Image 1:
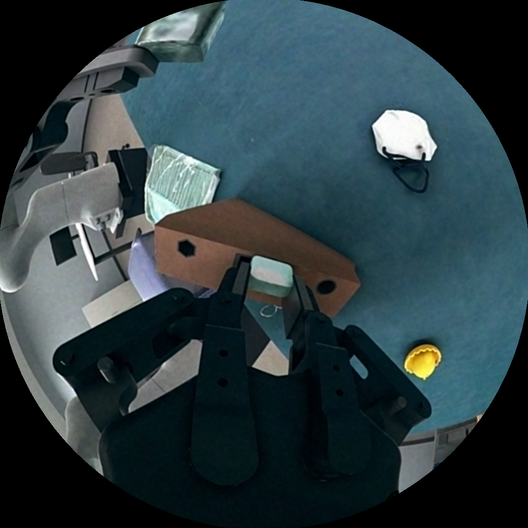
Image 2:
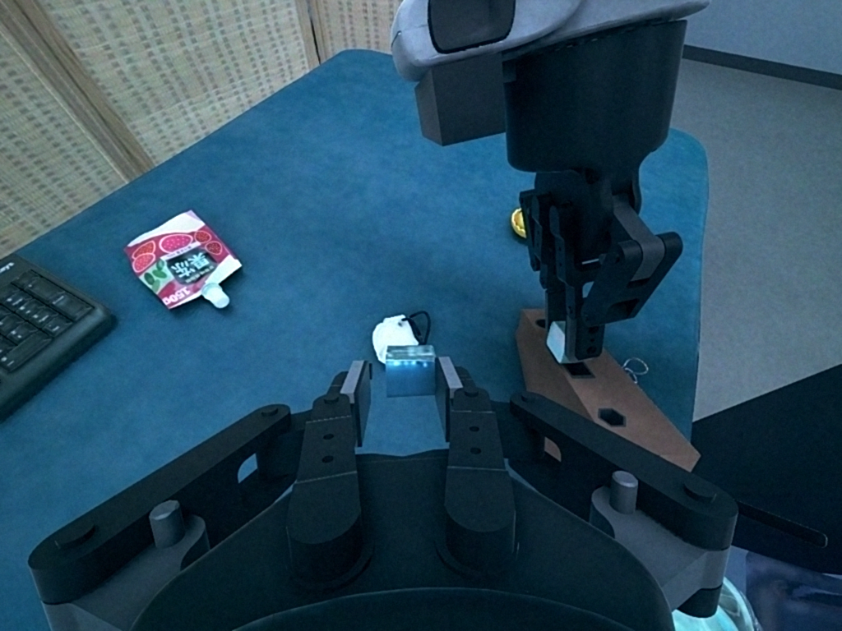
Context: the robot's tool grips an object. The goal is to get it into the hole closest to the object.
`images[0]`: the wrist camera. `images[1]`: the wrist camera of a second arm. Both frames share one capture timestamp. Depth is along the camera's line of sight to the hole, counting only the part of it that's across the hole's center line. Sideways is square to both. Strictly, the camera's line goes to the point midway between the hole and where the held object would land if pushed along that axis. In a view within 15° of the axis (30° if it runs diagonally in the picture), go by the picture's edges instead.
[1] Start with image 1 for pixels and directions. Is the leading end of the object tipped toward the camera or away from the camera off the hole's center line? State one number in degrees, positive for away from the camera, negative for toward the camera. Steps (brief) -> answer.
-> Leading end at (270, 265)
20 mm back along its center line: (269, 286)
If it were straight, that would be at (270, 286)
The difference has a component of 0.4 px toward the camera
At about 1.26 px/mm, that's 0.4 / 1.26 = 0.3 mm
Its back end leans asin(0.3 / 20) = 1° that way, so its leading end points away from the camera
Answer: 1
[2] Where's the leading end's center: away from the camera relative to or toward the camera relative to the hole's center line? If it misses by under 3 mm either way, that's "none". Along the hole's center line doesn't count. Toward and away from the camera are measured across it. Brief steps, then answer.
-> Image 1: leading end at (270, 265), hole at (259, 269)
Image 2: leading end at (559, 353), hole at (572, 361)
Let g be the gap along the axis, d the offset away from image 1's camera, and s the offset to the right in image 1
s ≈ 7.5 mm
In image 1 it looks -3.0 mm out along the axis: 0.62 g + 0.79 d - 0.04 s = -3.0
In image 2 it looks -9.8 mm across the axis (right is positive): 0.69 d - 0.72 s = -9.8
Solving: g = 3.8 mm, d = -6.4 mm
Answer: Toward
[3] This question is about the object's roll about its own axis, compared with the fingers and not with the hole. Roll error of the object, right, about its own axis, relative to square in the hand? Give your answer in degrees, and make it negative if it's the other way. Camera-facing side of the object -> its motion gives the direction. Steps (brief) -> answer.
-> Across its leading end, its midline runs from (252, 260) to (289, 271)
Square in the fingers, that would run from (251, 261) to (289, 270)
So it's rolled about 1° right
Answer: 1
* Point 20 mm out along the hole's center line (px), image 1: (257, 289)
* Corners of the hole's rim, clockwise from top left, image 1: (240, 255), (283, 267), (277, 281), (236, 270)
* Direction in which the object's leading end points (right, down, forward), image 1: [0.07, -0.57, 0.82]
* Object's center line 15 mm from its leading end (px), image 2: (563, 336)
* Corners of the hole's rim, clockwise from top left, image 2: (554, 349), (572, 349), (591, 375), (571, 375)
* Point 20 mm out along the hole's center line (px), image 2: (578, 338)
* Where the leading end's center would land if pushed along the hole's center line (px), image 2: (558, 357)
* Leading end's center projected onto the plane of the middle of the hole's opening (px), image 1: (270, 262)
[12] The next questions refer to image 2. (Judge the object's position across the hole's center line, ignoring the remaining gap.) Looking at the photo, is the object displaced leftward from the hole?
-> Yes
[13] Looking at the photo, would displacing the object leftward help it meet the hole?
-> No
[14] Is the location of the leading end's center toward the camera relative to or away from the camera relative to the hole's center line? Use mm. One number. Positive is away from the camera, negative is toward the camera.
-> 0.9
